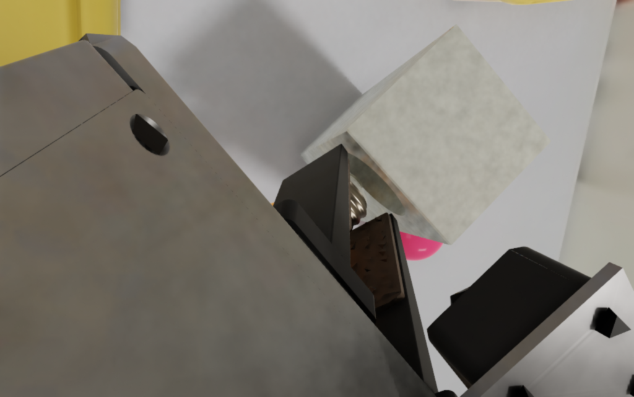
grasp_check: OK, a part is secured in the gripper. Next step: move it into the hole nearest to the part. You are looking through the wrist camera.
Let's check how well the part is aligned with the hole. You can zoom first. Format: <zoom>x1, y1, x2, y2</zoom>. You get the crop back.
<zoom>270, 100, 430, 260</zoom>
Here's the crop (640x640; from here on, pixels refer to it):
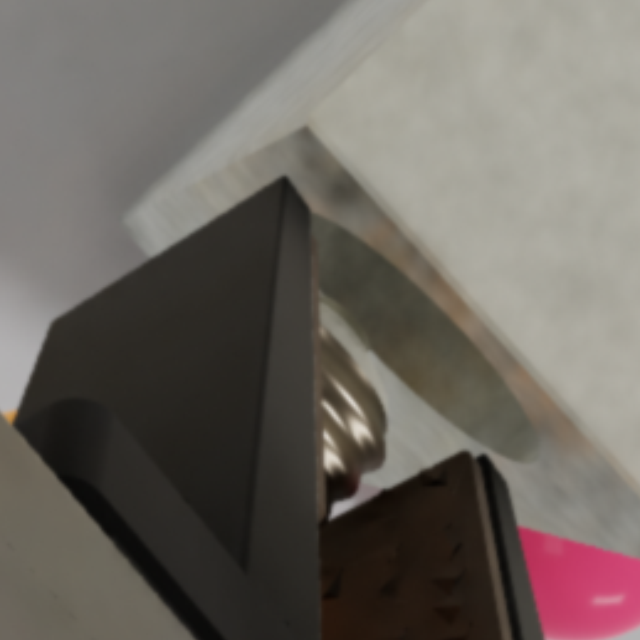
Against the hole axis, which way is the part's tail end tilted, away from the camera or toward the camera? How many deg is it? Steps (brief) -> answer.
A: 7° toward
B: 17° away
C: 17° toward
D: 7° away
Leading end at (346, 318)
10 mm back along its center line: (276, 388)
If it were straight, that would be at (274, 390)
The difference has a component of 2.0 px toward the camera
At about 1.58 px/mm, that's 2.0 / 1.58 = 1.3 mm
Its tail end leans asin(1.3 / 10) = 7° that way, so its leading end points away from the camera
Answer: A
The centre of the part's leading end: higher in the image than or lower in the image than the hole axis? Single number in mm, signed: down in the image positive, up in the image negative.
-5.6
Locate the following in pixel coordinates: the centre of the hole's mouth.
(409, 338)
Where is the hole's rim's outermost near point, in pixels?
(442, 310)
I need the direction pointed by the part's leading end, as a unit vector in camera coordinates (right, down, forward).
[0.70, -0.68, 0.23]
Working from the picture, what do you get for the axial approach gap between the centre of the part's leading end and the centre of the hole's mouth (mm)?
3.1
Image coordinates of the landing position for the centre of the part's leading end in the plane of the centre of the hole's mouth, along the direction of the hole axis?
(368, 296)
